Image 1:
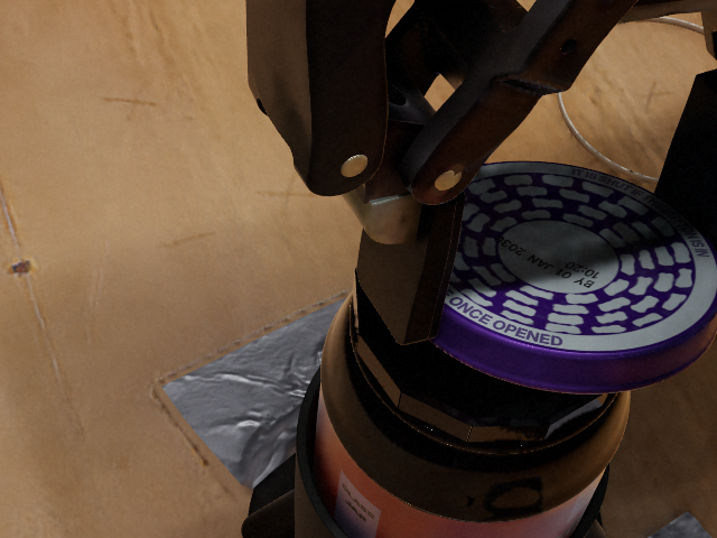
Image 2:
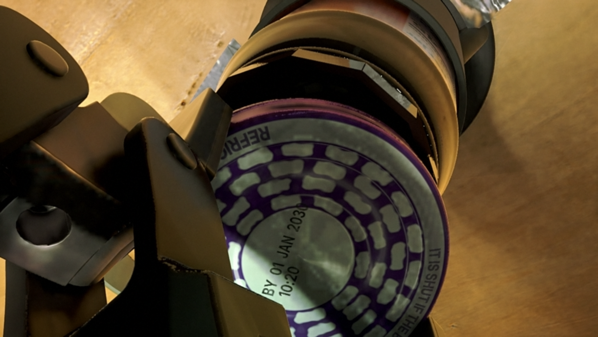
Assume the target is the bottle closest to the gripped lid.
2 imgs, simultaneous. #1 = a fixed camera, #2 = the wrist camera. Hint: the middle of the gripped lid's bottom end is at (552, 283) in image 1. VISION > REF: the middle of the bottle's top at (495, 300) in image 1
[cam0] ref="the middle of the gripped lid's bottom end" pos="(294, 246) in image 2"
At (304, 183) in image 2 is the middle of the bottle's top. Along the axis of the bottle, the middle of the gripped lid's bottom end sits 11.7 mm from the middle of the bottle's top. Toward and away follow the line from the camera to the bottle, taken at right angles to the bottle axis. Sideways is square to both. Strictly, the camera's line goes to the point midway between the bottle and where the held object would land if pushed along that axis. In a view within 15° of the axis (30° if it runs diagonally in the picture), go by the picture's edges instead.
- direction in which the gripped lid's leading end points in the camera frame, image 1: [-0.08, 0.80, 0.60]
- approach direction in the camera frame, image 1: [-0.07, 0.54, 0.84]
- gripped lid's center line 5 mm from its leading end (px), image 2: (297, 256)
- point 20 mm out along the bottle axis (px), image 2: (283, 223)
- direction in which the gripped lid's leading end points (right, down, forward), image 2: [-0.12, -0.31, 0.94]
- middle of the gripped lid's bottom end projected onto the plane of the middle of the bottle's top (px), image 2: (305, 221)
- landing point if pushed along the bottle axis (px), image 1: (541, 313)
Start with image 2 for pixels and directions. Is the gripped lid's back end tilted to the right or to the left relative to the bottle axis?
right
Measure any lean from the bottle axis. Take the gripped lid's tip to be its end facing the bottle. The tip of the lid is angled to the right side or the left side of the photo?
It is angled to the left side.
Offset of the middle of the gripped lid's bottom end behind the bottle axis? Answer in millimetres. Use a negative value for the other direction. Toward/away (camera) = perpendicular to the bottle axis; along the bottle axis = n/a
9
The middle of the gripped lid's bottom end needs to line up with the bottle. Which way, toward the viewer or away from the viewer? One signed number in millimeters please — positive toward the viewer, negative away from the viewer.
9
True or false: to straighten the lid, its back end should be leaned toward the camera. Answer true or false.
false
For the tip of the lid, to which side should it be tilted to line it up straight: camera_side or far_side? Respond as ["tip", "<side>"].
["tip", "camera_side"]
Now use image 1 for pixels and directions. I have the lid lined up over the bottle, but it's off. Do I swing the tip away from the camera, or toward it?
Away from the camera.
